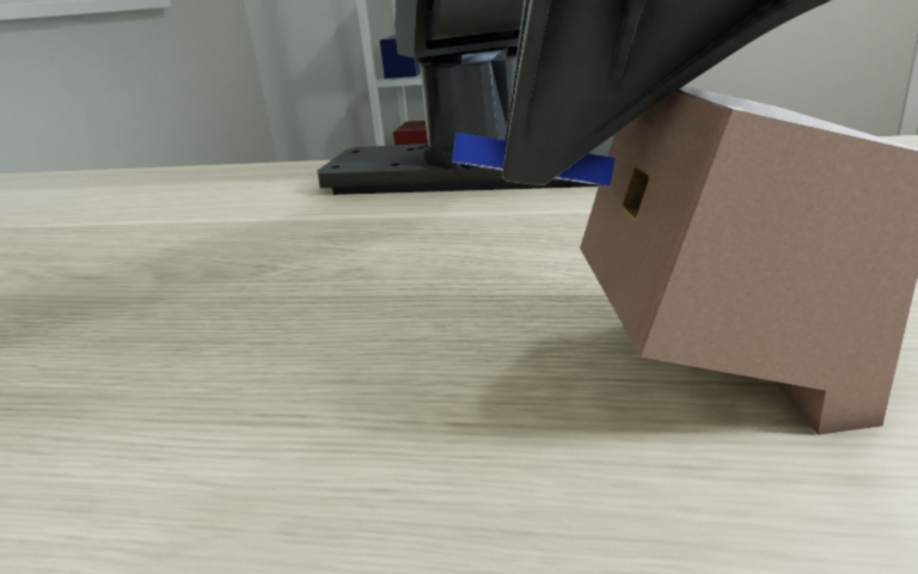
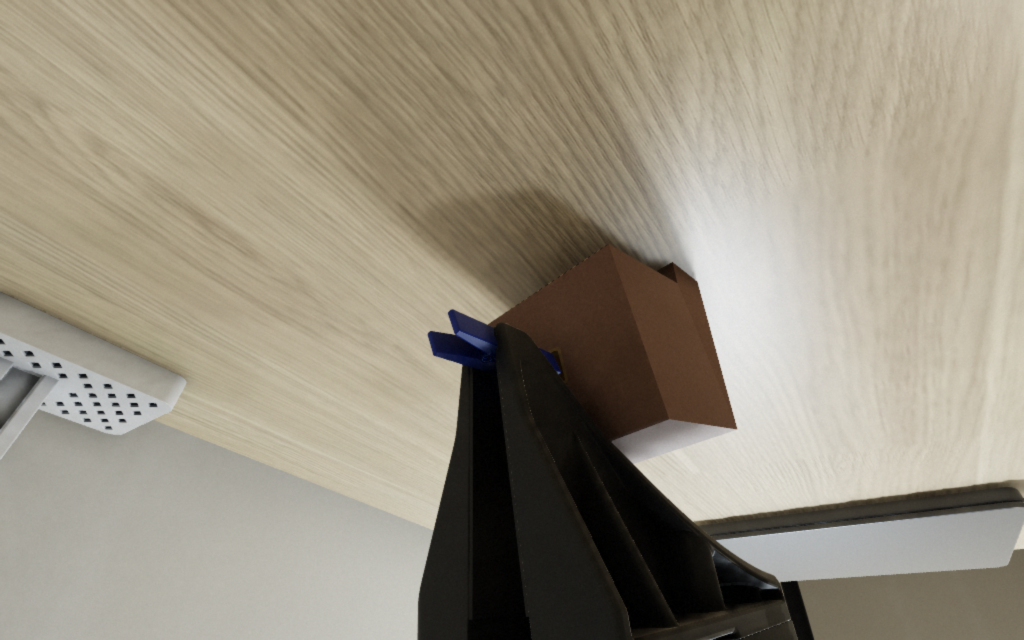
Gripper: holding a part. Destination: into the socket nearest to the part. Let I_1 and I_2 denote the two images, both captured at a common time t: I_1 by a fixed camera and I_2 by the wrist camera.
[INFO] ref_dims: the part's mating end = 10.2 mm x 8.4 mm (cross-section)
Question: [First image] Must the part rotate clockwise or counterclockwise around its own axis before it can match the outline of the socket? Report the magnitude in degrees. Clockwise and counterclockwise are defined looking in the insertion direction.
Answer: clockwise, 15°
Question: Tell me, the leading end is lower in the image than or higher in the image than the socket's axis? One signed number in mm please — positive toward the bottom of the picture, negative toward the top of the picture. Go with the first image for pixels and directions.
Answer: -4
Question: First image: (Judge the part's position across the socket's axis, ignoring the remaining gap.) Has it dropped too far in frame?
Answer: No
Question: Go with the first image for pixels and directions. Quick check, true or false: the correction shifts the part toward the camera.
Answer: True
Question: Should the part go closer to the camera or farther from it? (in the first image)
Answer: Closer
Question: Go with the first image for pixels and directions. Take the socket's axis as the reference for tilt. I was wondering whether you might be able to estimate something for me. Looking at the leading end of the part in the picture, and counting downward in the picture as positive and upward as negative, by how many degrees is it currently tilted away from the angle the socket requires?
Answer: -3°
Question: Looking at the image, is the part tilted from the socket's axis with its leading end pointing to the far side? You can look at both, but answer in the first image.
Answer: no
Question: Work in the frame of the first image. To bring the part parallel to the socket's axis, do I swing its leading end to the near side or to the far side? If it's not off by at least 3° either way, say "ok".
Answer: far side
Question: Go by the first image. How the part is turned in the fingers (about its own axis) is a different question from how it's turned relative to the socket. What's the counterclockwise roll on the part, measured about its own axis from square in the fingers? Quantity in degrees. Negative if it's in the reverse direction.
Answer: 18
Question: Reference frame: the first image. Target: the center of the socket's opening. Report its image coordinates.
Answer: x=635, y=191
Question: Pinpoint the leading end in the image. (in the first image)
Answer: x=609, y=172
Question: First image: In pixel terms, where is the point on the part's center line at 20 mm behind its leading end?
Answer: x=540, y=161
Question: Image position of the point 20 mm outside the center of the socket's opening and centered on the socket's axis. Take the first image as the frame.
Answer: x=566, y=177
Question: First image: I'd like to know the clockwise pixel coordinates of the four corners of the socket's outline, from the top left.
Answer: x=635, y=165, x=649, y=176, x=635, y=219, x=622, y=205
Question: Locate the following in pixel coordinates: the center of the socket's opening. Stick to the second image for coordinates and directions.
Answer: x=546, y=373
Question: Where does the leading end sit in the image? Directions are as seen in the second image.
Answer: x=547, y=371
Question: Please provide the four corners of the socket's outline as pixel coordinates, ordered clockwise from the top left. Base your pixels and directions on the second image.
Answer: x=528, y=365, x=557, y=349, x=565, y=382, x=535, y=397
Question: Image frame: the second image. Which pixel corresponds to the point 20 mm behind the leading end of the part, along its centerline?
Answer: x=506, y=355
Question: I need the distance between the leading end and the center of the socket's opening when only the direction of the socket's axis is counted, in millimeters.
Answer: 7 mm
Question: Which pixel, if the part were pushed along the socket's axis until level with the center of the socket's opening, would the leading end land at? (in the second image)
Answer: x=561, y=374
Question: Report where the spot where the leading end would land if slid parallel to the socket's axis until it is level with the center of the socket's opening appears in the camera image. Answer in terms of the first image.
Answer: x=632, y=177
